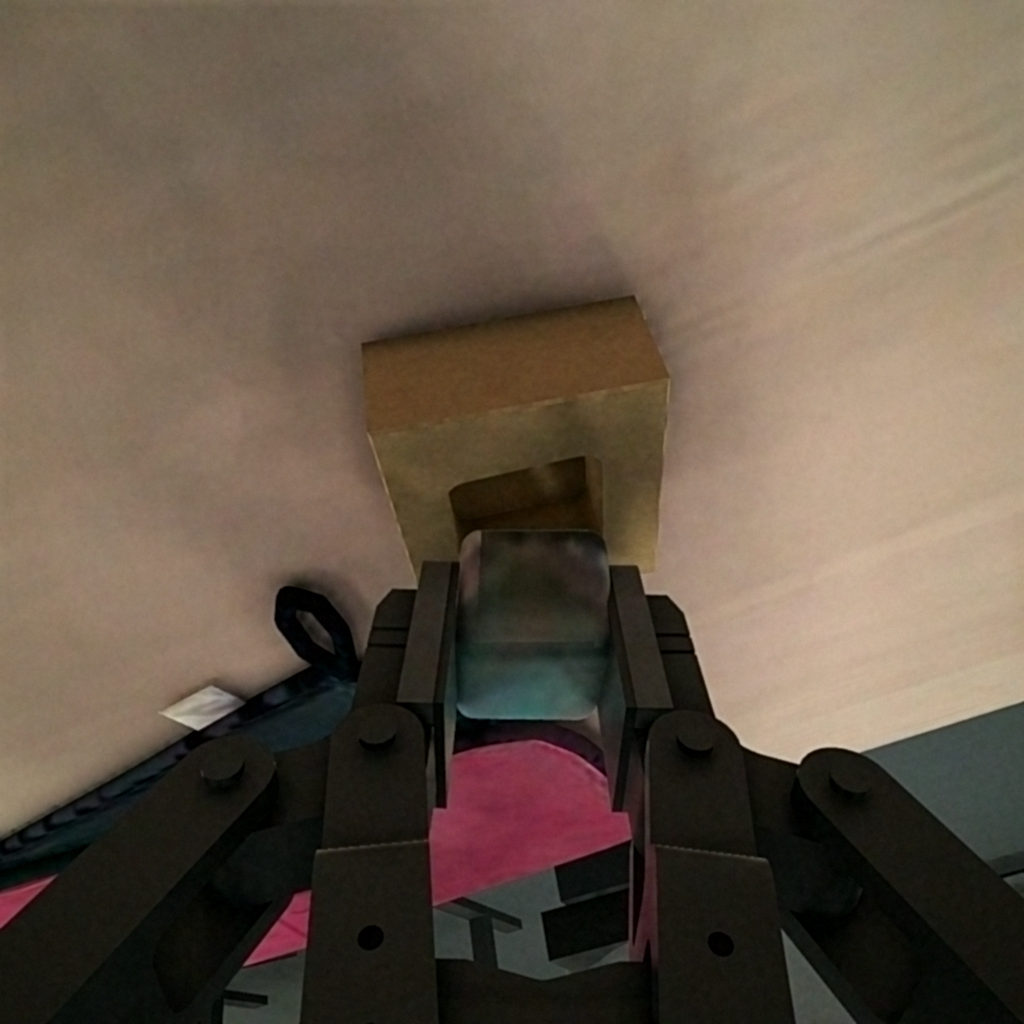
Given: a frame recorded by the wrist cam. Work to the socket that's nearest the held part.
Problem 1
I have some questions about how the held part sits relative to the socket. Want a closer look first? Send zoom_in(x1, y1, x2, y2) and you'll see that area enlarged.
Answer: zoom_in(370, 400, 700, 730)
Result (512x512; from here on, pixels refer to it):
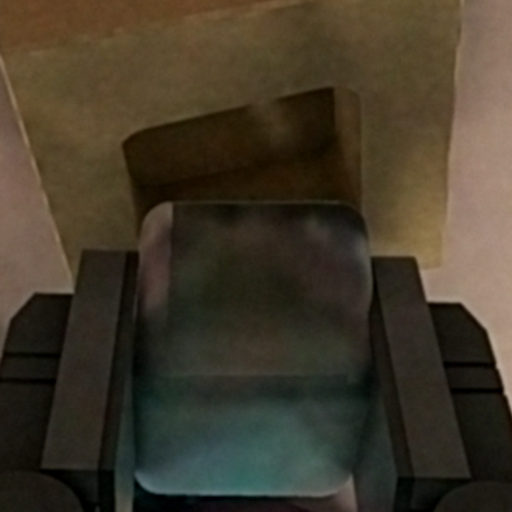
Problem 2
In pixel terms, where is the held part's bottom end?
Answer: x=248, y=258
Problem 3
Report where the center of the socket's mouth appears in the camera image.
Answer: x=245, y=188
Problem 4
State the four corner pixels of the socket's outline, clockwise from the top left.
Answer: x=108, y=126, x=360, y=80, x=362, y=240, x=145, y=280
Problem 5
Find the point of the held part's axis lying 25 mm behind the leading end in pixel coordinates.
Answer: x=248, y=445
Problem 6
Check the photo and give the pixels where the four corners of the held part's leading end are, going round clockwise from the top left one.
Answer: x=146, y=185, x=363, y=193, x=336, y=322, x=146, y=315
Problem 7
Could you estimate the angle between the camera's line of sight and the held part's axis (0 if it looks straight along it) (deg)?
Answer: 53.2 degrees
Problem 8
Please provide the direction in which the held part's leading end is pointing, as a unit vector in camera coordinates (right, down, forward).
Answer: [0.01, -0.76, 0.65]
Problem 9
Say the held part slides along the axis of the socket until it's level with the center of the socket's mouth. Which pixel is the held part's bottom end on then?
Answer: x=241, y=228
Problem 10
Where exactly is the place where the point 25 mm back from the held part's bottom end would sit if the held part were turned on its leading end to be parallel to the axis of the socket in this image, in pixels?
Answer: x=288, y=443
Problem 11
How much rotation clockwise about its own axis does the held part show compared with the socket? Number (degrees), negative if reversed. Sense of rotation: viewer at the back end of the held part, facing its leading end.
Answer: +8.0
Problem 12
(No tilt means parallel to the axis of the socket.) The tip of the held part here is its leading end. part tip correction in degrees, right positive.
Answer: -9.7
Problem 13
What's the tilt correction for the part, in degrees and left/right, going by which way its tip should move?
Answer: 9.7° left
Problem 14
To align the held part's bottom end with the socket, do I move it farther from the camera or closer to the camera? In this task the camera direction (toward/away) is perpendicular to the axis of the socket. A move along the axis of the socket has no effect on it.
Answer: Closer
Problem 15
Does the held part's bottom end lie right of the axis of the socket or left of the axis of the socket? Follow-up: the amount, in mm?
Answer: Left, 1.5 mm
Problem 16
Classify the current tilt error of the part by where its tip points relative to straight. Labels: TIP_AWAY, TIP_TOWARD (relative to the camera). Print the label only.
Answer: TIP_AWAY
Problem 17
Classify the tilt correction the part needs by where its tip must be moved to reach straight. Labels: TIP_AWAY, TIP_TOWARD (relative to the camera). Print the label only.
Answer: TIP_TOWARD
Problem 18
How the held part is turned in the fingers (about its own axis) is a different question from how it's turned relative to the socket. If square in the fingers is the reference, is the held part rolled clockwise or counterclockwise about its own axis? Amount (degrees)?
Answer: Clockwise, 1.3 degrees
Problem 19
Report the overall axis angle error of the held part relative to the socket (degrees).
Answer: 9.9 degrees
